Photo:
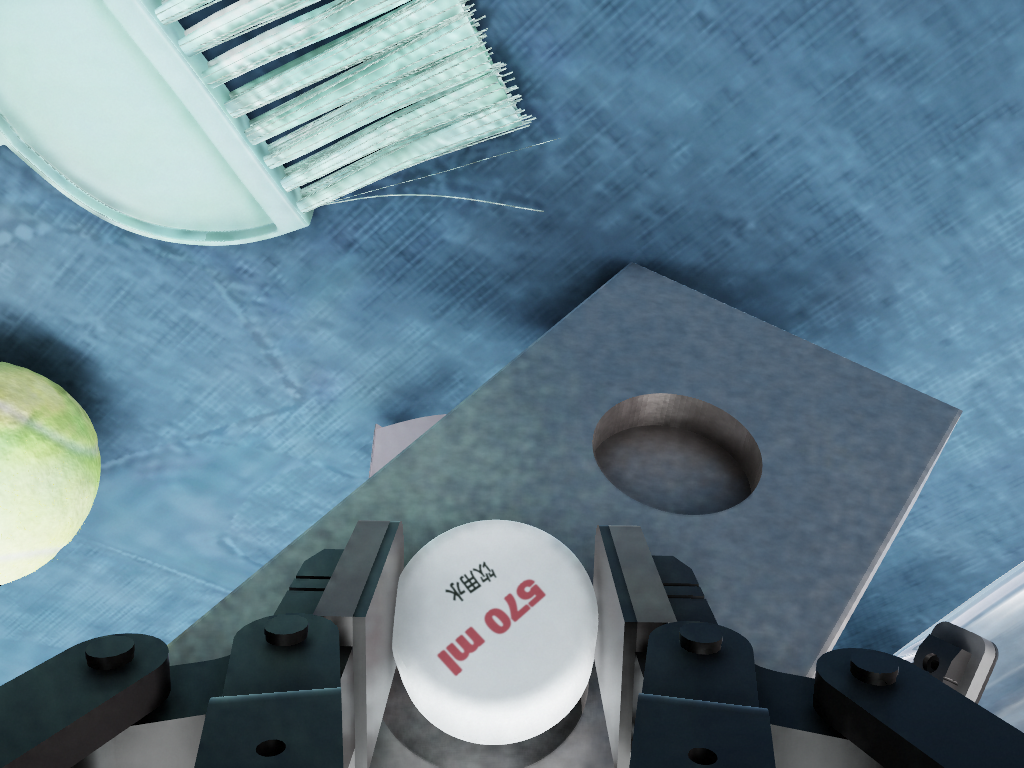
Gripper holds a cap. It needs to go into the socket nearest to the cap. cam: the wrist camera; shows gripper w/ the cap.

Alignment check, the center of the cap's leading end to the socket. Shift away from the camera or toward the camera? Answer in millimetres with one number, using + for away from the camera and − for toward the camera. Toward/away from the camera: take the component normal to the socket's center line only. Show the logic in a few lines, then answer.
Leading end at [496, 649], socket at [481, 672]
Gap along the axis ≈ 5.7 mm
Pushed straight in, it lands at [494, 668]
Its miss has a component of 5.2 px away from the camera
Scale that way ≈ 5.18 px/mm
Offset = 5.2 / 5.18 = 1.0 mm
Final answer: -1.0
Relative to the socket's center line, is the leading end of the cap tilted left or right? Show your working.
Leading end at [496, 649]
10 mm back along its center line: [493, 627]
If it were straight, that would be at [500, 614]
The difference has a component of 5.1 px left
At about 6.25 px/mm, that's 5.1 / 6.25 = 0.8 mm
Its back end leans asin(0.8 / 10) = 5° that way, so its leading end points right
Final answer: right
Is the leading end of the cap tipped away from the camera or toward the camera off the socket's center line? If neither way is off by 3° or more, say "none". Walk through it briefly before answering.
Leading end at [496, 649]
10 mm back along its center line: [493, 627]
If it were straight, that would be at [500, 614]
The difference has a component of 12.0 px toward the camera
At about 5.31 px/mm, that's 12.0 / 5.31 = 2.3 mm
Its back end leans asin(2.3 / 10) = 13° that way, so its leading end points away from the camera
Final answer: away
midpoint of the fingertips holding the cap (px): [497, 595]
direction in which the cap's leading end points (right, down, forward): [0.03, 0.58, 0.81]
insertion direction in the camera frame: [-0.07, 0.74, 0.66]
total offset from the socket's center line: 2.4 mm
